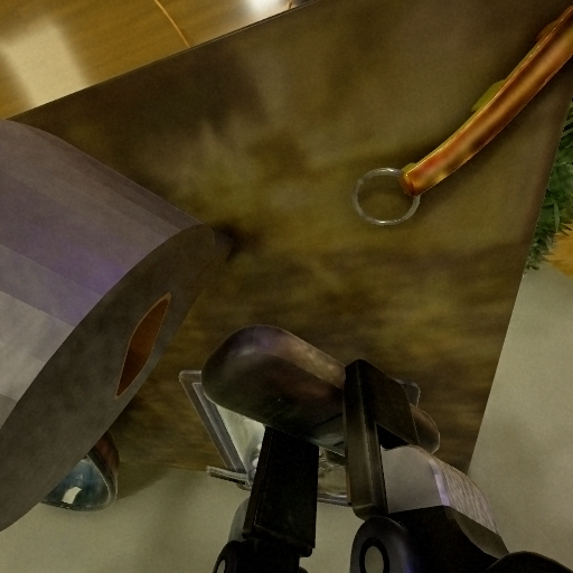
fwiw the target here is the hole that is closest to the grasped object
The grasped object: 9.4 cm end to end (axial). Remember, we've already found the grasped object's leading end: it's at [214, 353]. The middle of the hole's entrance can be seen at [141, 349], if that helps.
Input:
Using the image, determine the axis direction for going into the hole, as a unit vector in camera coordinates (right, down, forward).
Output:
[-0.86, -0.50, -0.13]
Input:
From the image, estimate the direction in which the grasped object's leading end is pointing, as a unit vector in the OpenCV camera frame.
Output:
[-0.78, -0.52, -0.35]
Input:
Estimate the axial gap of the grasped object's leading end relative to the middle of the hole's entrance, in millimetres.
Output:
19
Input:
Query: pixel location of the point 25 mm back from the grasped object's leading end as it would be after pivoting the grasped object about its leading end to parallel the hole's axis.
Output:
[289, 391]
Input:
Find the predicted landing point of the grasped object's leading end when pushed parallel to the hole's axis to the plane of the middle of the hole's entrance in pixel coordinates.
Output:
[153, 321]
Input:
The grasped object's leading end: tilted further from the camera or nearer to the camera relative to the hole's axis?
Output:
nearer
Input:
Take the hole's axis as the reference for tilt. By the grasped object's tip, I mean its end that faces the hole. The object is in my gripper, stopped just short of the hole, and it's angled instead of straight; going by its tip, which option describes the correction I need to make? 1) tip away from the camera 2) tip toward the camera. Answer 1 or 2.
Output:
1
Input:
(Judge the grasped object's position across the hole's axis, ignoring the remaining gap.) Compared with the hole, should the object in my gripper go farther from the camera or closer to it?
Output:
It should go farther from the camera.
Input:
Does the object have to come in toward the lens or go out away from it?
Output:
out
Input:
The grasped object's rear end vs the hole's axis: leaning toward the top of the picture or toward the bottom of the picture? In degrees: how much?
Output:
2° up
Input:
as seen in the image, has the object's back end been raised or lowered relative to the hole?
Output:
it's been raised.
